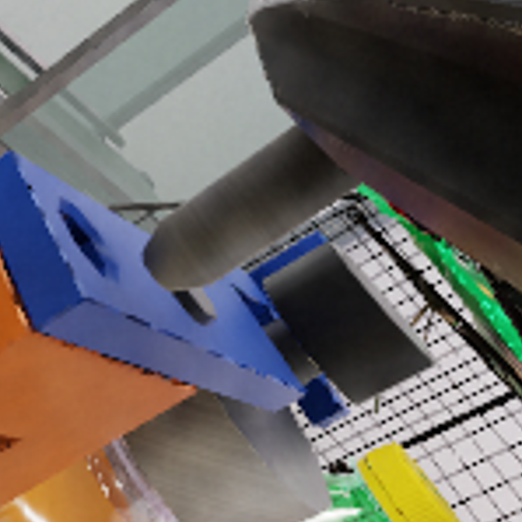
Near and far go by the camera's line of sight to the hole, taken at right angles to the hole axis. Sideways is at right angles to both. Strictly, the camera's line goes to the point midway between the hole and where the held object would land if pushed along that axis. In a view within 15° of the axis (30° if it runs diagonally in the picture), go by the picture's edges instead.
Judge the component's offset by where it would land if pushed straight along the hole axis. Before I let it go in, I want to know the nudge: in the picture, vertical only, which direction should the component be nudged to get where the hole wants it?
Up
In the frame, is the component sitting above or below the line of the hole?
Below
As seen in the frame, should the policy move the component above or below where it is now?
Above
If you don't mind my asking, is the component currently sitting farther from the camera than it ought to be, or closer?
closer
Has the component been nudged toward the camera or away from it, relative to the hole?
Toward it
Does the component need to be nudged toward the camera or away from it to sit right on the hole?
Away from it
